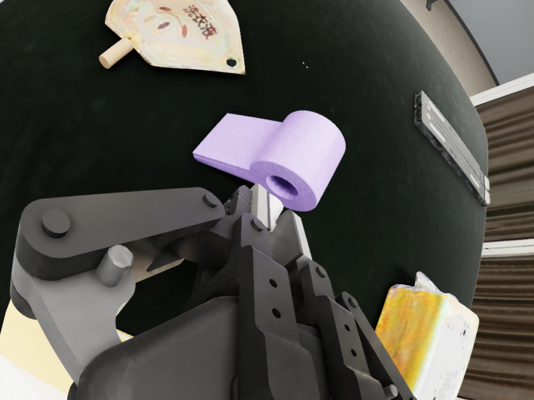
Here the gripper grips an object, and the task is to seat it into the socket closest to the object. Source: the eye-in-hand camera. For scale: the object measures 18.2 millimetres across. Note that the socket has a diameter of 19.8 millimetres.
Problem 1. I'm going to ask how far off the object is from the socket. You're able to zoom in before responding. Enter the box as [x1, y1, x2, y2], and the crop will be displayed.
[240, 140, 340, 240]
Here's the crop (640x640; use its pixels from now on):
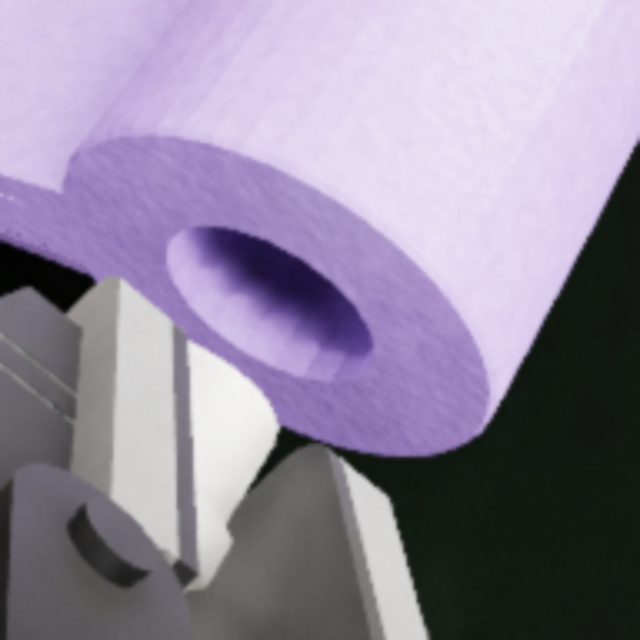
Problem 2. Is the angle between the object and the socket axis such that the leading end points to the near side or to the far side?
near side
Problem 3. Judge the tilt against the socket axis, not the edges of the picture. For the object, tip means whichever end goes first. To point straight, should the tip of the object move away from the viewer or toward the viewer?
away
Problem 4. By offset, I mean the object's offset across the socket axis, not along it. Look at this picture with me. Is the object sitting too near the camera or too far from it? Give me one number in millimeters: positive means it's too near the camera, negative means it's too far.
+1 mm
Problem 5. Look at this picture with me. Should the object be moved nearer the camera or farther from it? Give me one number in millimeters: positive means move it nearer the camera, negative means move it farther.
-1 mm
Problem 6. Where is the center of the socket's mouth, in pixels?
[268, 306]
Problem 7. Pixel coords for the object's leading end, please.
[200, 384]
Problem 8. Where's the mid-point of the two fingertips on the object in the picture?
[161, 513]
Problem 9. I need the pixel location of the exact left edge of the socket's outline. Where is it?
[168, 243]
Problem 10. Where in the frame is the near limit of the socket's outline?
[300, 258]
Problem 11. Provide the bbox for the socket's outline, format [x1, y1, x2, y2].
[166, 226, 375, 381]
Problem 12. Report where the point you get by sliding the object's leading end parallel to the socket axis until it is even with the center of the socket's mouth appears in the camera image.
[259, 293]
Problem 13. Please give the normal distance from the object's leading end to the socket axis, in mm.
2
